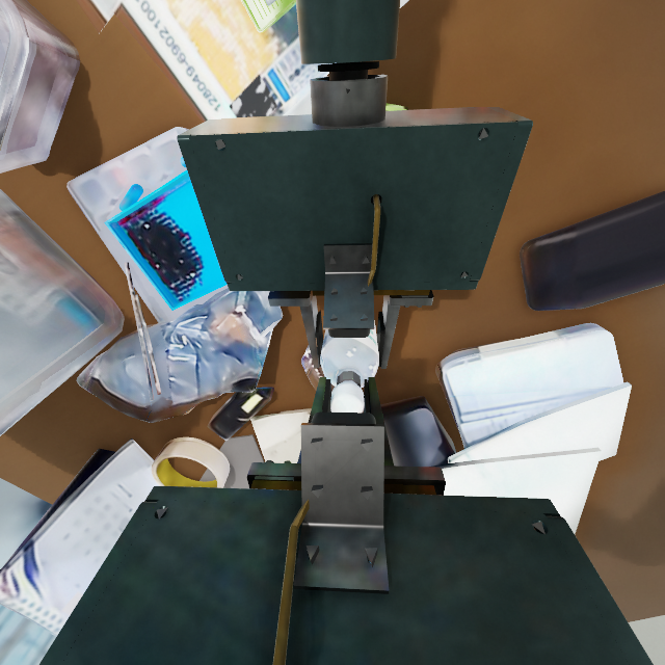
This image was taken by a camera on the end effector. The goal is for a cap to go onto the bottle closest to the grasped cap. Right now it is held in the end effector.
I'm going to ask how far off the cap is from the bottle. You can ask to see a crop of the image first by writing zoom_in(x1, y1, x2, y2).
zoom_in(290, 340, 400, 450)
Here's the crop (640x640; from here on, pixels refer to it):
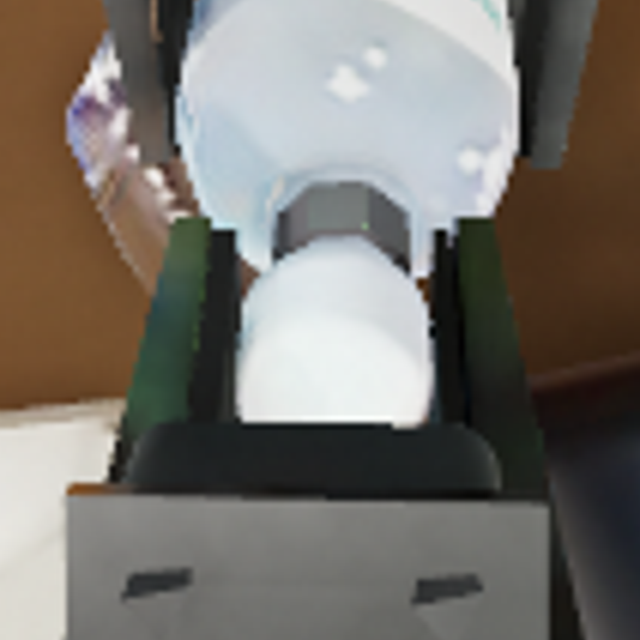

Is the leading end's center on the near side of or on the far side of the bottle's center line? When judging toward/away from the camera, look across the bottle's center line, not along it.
Far side

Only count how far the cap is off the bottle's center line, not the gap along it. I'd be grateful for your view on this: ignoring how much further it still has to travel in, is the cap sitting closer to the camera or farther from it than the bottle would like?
farther

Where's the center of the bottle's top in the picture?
[342, 285]

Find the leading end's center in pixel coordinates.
[334, 329]

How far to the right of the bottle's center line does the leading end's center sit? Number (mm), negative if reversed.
-1

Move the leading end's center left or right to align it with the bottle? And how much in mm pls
1 mm right

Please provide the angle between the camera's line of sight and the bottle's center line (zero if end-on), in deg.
39

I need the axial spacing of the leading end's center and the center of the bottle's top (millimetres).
4

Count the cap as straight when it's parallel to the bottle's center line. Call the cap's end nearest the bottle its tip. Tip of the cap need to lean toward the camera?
Yes

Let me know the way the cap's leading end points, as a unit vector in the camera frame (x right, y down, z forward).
[0.07, -0.35, 0.94]

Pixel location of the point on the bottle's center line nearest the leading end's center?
[341, 309]

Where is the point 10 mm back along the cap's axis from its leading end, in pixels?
[332, 379]

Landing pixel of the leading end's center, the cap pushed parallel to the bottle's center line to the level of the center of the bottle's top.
[335, 305]
